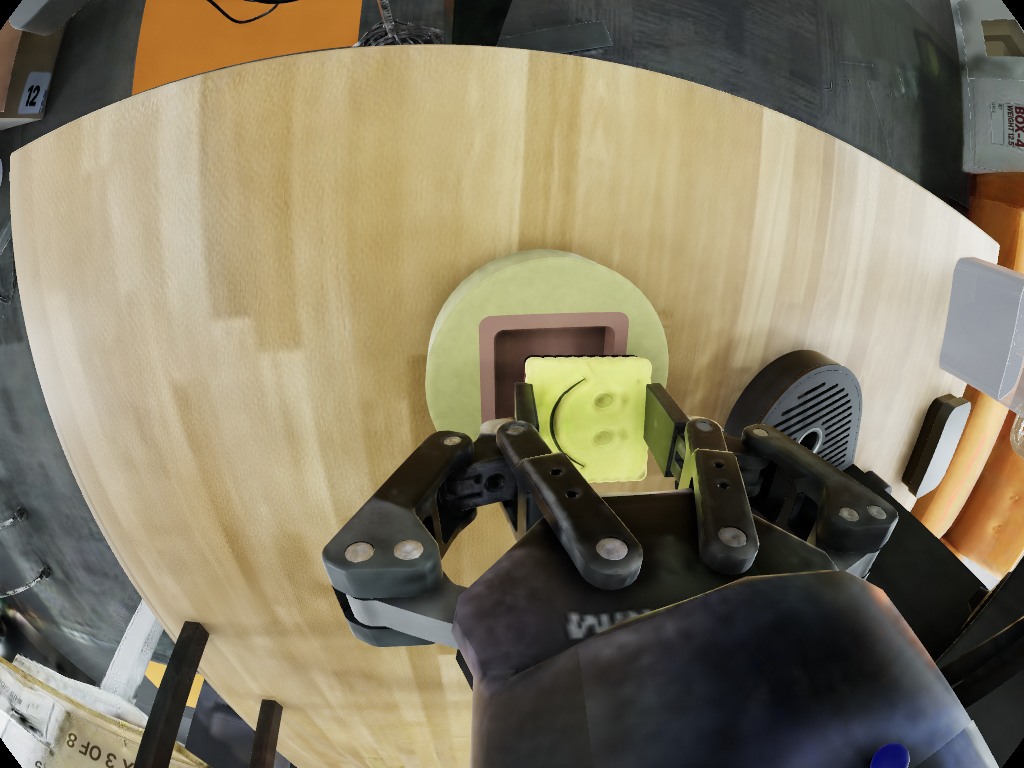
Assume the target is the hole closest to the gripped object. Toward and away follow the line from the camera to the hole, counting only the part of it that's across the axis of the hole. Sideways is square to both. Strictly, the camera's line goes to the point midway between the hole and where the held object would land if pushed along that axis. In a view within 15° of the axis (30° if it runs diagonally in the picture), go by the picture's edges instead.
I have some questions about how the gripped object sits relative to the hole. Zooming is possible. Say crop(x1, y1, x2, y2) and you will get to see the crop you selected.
crop(390, 230, 690, 530)
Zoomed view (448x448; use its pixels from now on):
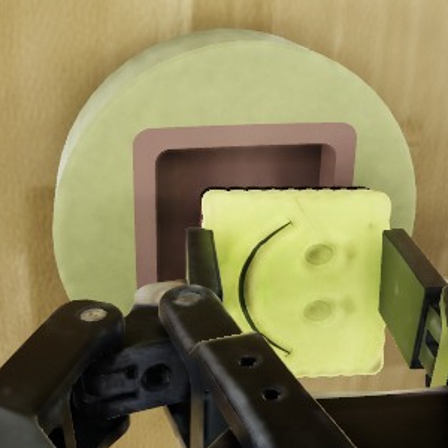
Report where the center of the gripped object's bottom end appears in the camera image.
(285, 274)
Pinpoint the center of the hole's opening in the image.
(245, 232)
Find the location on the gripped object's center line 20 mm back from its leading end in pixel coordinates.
(297, 287)
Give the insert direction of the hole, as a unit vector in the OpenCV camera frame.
[-0.14, -0.41, 0.90]
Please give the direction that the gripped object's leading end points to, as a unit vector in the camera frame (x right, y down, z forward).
[0.00, -0.12, 0.99]
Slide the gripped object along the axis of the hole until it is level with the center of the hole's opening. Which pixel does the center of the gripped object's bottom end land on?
(275, 256)
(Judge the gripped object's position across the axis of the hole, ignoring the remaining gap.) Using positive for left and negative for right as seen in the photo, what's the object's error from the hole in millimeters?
-4 mm
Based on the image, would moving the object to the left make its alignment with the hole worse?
No
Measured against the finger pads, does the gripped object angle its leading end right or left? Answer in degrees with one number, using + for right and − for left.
0
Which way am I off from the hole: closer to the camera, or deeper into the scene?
Deeper into the scene.
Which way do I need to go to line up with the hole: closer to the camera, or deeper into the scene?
Closer to the camera.
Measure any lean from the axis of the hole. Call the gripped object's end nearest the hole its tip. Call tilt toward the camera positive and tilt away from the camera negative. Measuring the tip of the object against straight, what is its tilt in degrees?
-19°
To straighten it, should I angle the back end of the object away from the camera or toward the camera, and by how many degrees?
Away from the camera, 19 degrees
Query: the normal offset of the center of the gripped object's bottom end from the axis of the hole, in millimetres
13 mm
